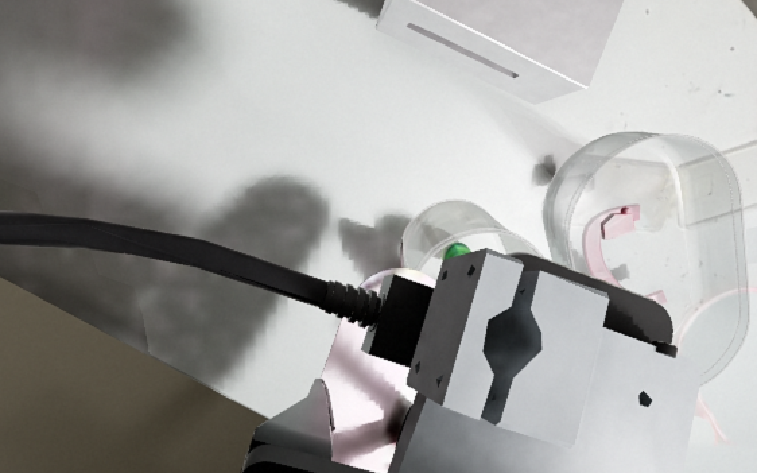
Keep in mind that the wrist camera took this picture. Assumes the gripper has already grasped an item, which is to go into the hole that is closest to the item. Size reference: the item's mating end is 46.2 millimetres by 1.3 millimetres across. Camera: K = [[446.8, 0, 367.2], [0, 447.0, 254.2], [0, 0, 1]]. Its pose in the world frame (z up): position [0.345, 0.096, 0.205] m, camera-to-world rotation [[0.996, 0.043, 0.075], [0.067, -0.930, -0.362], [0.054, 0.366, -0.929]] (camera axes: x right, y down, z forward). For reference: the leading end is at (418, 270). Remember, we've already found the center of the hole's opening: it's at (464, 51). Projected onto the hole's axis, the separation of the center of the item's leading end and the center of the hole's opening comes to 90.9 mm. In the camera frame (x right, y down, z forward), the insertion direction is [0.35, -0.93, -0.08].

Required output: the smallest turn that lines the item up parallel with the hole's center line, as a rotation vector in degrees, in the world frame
[1, 0, -1]
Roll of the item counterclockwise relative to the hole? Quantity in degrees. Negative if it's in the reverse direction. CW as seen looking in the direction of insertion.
1
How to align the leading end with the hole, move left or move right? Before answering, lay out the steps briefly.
Leading end at (418, 270), hole at (464, 51)
Gap along the axis ≈ 90.9 mm
Pushed straight in, it lands at (498, 64)
Its miss has a component of 36.5 px right
Scale that way ≈ 2.45 px/mm
Offset = 36.5 / 2.45 = 14.9 mm
=> Left
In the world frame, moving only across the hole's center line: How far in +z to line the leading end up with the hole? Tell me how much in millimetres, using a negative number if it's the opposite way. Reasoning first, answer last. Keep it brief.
Move right ≈ -14.9 mm, along [0.94, -0.24, 0.25]
Move away from the camera ≈ -1.7 mm, along [0.17, -0.31, -0.93]
z: -14.9 × 0.25 + -1.7 × -0.93 = -2.1 mm
=> -2.1
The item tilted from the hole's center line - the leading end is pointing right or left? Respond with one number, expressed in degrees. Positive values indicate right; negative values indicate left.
-1
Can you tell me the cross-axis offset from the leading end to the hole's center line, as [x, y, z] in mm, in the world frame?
[-14.2, 4.1, -2.2]
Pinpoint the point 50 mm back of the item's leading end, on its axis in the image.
(378, 378)
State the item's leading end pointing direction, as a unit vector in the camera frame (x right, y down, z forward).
[0.34, -0.94, -0.07]
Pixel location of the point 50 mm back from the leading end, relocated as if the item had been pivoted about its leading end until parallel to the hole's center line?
(376, 377)
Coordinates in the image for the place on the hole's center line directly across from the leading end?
(385, 258)
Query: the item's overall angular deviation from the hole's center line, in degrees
1°
